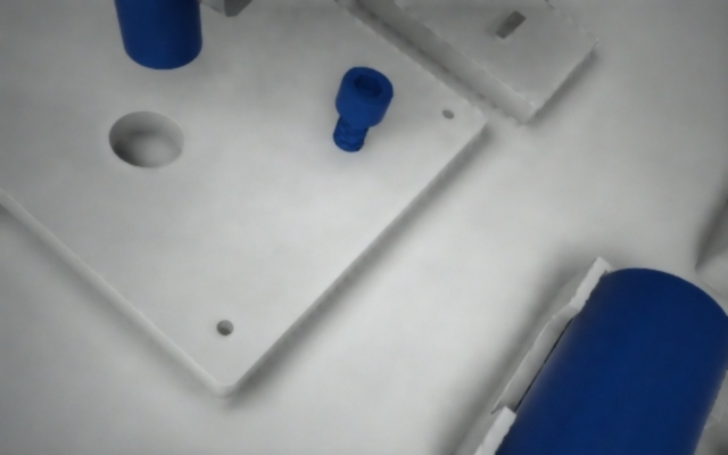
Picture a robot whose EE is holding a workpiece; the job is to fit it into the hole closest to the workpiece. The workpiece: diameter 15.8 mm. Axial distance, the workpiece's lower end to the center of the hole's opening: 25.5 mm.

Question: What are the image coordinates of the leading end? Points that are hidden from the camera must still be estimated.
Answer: [163, 43]
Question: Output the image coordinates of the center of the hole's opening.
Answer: [147, 138]
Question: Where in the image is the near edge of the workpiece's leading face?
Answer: [163, 71]
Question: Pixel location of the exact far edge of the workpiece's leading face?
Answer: [163, 17]
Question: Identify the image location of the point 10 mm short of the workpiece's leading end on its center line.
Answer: [158, 5]
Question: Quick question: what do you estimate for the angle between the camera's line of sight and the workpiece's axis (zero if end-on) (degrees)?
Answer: 46
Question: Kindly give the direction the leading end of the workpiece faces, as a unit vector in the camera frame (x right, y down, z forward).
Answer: [-0.15, 0.51, 0.84]
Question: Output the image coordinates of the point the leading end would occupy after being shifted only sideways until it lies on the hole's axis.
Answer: [147, 58]
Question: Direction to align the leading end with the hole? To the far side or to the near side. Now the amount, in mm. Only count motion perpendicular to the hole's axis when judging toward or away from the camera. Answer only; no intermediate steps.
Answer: 4.8 mm to the near side
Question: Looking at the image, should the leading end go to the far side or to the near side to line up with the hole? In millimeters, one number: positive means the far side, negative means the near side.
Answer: -4.8
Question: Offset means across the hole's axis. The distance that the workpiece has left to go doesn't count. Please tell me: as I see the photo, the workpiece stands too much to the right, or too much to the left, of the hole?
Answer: Too much to the right
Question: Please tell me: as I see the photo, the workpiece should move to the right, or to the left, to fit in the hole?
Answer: To the left
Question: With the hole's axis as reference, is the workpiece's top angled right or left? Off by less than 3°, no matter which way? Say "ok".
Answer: Left
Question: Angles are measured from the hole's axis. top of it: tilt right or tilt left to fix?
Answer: right
